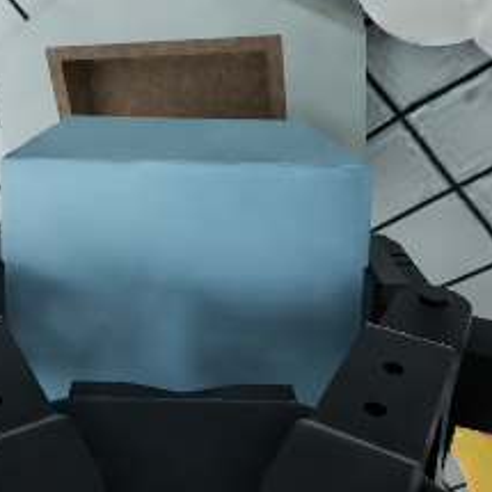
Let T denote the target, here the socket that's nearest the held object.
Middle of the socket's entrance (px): [171, 150]
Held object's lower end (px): [182, 231]
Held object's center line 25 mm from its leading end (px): [182, 259]
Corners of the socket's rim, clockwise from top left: [59, 60], [267, 50], [279, 236], [95, 230]
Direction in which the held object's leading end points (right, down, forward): [0.02, -0.13, 0.99]
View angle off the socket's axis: 30.9°
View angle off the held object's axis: 17.1°
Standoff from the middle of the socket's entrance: 42.3 mm
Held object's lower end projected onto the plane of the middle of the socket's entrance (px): [206, 165]
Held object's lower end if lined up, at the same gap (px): [141, 213]
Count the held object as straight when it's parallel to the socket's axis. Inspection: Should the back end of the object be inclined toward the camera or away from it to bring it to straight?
The back end should be inclined 21.5° away from the camera.
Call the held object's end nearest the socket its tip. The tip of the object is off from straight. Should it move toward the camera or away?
toward
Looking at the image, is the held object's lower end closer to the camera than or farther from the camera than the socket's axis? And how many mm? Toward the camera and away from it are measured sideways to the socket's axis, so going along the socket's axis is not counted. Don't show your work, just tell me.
0.2 mm farther
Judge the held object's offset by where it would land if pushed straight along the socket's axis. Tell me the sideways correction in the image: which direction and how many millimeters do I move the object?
Left, 13.9 mm
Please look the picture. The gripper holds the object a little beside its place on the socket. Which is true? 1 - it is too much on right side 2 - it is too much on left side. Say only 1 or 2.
1
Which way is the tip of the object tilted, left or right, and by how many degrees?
Left, 4.6 degrees
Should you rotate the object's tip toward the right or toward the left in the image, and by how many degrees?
Toward the right, 4.6°
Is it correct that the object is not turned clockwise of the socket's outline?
No
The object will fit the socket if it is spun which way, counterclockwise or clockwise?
counterclockwise
